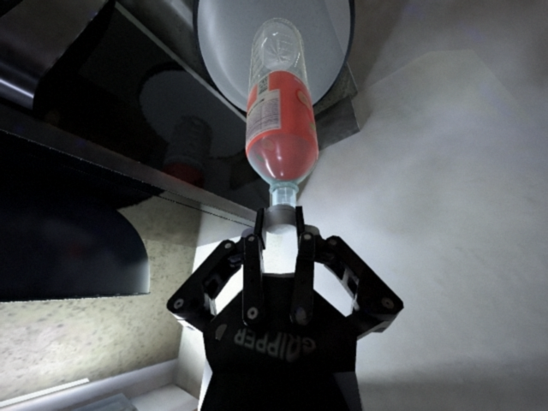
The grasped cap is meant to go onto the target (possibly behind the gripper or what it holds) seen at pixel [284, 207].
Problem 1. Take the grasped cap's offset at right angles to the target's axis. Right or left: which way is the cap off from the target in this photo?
It's off to the left.
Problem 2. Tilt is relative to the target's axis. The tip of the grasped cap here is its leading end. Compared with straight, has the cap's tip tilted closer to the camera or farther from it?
Farther from the camera.
